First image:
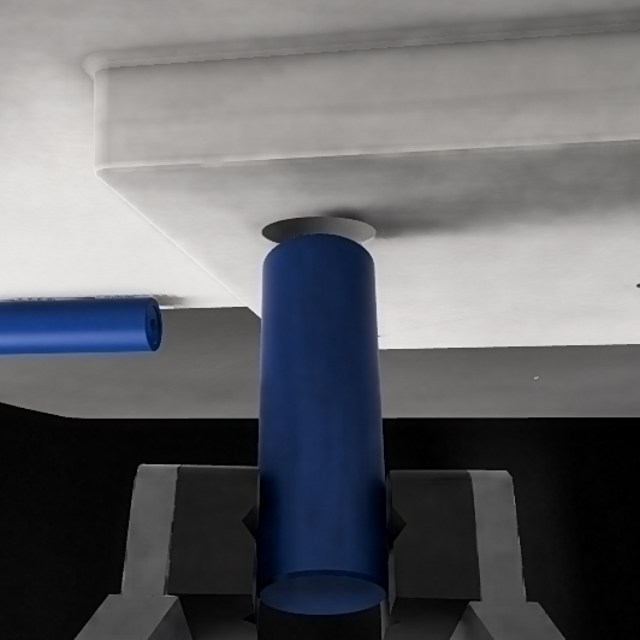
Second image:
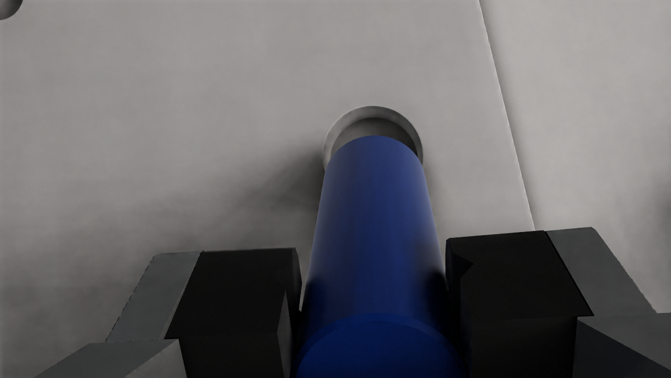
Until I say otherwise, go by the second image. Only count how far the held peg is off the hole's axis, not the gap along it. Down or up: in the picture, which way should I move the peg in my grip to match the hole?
up
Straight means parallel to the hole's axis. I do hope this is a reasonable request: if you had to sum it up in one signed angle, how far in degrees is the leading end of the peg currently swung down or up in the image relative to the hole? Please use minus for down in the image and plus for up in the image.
+25°
